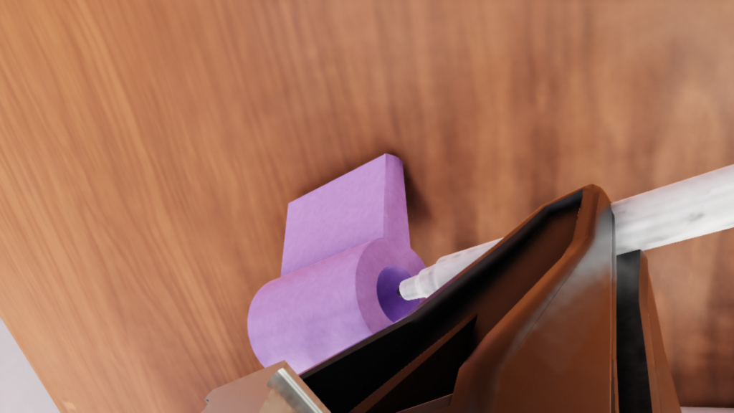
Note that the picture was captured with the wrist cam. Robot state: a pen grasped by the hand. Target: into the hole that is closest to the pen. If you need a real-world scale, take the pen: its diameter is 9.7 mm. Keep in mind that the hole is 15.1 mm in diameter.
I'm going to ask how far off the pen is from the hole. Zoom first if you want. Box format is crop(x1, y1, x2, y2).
crop(320, 170, 500, 350)
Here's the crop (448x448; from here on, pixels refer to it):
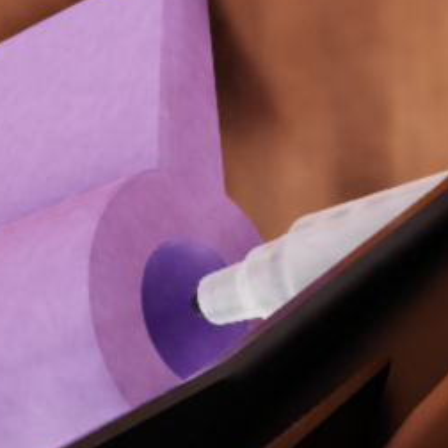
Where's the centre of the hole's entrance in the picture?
(196, 311)
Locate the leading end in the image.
(195, 305)
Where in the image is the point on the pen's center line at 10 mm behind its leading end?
(275, 282)
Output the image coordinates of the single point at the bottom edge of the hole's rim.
(219, 385)
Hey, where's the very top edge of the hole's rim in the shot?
(173, 237)
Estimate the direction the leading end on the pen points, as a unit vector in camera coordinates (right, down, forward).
[-0.69, 0.29, 0.66]
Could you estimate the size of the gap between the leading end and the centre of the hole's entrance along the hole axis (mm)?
4.7 mm
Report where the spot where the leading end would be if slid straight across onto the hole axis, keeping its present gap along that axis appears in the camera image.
(230, 300)
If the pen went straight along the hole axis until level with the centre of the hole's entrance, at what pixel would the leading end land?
(160, 316)
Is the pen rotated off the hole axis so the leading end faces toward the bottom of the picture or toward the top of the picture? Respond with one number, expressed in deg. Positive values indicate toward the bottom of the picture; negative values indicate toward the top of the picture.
-1
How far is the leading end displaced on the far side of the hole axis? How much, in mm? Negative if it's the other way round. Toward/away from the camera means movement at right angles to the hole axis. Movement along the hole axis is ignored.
-5.1
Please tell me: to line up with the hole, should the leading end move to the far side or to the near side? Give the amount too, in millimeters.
Far side, 5.1 mm
